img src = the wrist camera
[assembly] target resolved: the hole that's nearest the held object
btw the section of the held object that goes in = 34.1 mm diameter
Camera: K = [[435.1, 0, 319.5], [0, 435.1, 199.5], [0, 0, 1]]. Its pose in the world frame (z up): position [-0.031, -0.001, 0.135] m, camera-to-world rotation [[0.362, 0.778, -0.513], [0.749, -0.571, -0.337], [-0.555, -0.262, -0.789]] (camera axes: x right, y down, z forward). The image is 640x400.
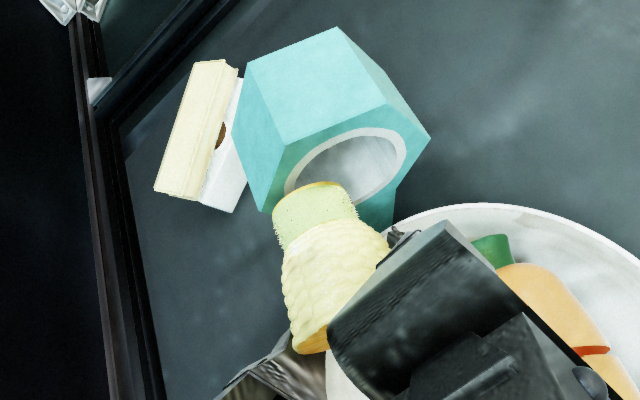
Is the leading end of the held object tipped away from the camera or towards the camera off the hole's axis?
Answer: towards
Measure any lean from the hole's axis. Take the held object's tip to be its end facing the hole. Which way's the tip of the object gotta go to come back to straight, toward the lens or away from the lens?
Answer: Away
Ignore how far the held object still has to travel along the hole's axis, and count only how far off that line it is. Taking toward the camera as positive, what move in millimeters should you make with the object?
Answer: 3 mm
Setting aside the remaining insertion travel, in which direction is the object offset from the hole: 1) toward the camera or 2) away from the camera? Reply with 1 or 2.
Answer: 2
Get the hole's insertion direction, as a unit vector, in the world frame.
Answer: [-1.00, 0.00, 0.00]
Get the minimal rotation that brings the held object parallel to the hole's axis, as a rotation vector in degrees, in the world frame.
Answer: [0, -3, 1]
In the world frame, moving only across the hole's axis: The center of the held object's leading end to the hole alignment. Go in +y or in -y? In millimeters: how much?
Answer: 15 mm +y
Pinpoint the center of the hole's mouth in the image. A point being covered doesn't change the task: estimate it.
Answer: [346, 175]
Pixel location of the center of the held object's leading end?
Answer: [308, 204]
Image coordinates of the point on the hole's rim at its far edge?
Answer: [356, 200]
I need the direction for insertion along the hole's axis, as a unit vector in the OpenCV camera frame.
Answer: [-0.36, -0.78, 0.51]
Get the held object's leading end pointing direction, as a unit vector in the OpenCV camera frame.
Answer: [-0.37, -0.80, 0.47]
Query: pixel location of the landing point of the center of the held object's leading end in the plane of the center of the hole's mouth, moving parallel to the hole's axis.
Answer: [306, 199]
